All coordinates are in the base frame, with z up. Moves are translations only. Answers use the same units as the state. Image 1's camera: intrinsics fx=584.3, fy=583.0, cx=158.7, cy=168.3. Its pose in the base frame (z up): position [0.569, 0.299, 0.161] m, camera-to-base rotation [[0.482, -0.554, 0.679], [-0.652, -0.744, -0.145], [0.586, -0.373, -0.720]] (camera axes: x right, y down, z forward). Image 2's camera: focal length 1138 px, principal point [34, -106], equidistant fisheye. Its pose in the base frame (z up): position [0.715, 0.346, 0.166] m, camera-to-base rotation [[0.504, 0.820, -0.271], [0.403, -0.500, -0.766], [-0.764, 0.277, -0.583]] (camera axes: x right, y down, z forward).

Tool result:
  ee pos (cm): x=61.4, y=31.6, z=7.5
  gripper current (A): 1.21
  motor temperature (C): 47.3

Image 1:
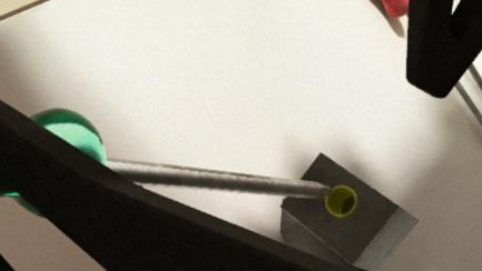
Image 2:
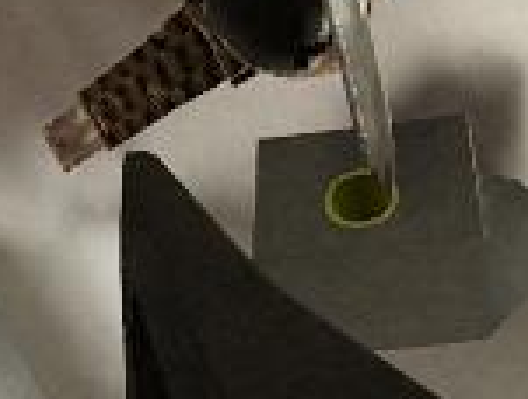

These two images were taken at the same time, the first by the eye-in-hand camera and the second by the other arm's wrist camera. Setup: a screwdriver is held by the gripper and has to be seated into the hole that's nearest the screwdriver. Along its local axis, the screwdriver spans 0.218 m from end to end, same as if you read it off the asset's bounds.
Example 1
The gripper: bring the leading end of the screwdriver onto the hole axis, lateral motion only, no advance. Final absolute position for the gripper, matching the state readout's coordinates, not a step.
x=61.2, y=31.3, z=7.7
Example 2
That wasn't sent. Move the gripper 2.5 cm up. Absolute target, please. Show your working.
Now at x=61.4, y=31.6, z=7.5
Move by x=0.0, y=0.0, z=2.5
x: 61.4 + 0.0 = 61.4
y: 31.6 + 0.0 = 31.6
z: 7.5 + 2.5 = 10.0
=> x=61.4, y=31.6, z=10.0
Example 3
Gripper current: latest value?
1.21 A
